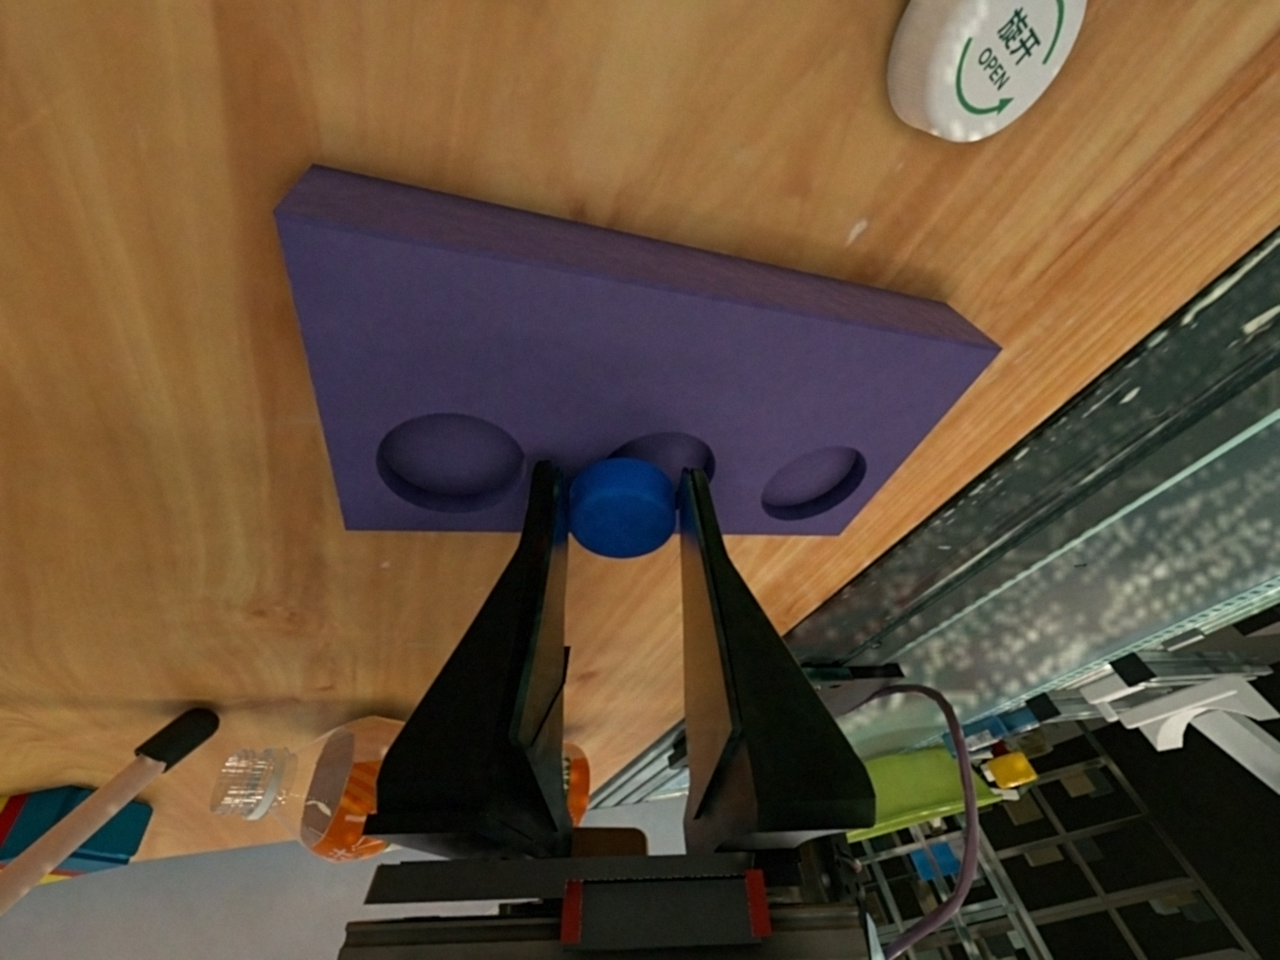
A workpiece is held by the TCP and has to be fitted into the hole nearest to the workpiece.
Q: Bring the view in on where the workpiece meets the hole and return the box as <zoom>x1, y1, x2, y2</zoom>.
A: <zoom>440, 310, 800, 670</zoom>
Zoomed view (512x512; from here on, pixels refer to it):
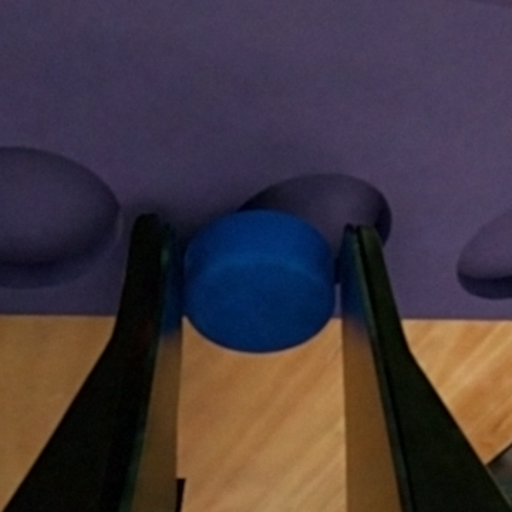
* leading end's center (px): (259, 265)
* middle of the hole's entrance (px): (307, 239)
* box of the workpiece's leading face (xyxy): [184, 209, 333, 314]
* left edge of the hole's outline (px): (223, 261)
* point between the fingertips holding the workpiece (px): (259, 278)
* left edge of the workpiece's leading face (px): (187, 276)
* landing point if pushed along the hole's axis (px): (256, 253)
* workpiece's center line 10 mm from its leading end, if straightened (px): (267, 303)

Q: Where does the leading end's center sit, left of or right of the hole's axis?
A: left

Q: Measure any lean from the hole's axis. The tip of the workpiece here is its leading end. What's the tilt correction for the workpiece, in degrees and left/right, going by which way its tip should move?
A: 9° left

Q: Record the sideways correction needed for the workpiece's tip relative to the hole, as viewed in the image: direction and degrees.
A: Left, 9°

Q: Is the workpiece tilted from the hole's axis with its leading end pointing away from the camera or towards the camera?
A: away

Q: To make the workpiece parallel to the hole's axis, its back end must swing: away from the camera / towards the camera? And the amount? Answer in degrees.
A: away, 6°
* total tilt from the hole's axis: 10°
